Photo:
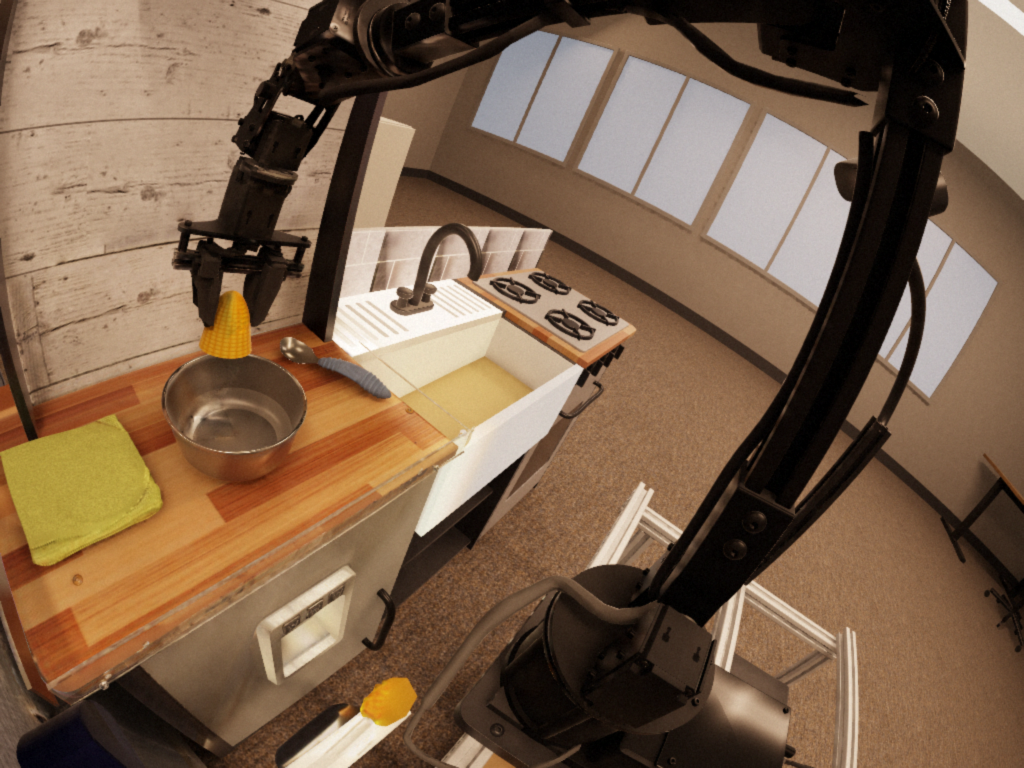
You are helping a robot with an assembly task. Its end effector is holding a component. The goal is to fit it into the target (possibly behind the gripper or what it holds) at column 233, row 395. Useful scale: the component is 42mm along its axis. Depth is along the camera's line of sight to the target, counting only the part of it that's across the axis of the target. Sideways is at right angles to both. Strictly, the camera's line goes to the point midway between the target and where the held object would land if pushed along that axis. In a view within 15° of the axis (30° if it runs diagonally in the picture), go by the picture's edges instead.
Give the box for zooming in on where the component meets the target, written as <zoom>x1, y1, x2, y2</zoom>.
<zoom>110, 230, 420, 540</zoom>
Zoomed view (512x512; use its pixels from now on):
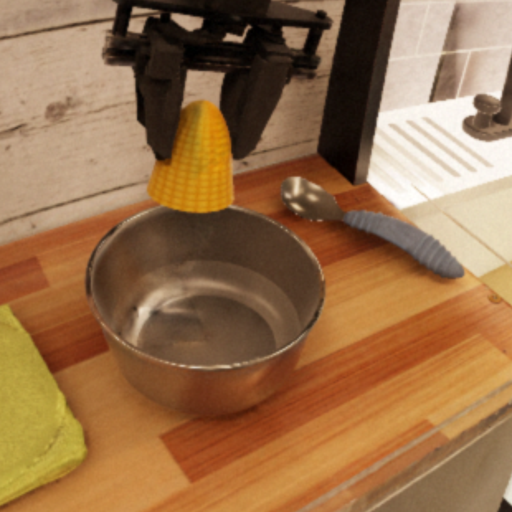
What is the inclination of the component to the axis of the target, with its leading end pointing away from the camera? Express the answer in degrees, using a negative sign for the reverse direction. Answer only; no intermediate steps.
-11.1
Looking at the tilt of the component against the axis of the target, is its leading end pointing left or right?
left
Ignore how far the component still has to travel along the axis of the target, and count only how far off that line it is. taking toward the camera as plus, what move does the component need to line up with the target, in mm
+9.7 mm
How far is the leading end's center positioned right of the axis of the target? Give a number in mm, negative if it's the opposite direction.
-7.2
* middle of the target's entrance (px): (204, 273)
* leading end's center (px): (190, 192)
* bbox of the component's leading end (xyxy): [146, 174, 233, 212]
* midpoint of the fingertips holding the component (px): (193, 146)
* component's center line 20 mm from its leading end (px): (196, 149)
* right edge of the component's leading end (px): (233, 197)
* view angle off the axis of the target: 50.3°
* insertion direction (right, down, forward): [-0.37, 0.79, 0.50]
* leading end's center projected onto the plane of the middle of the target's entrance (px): (189, 260)
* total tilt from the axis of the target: 12.4°
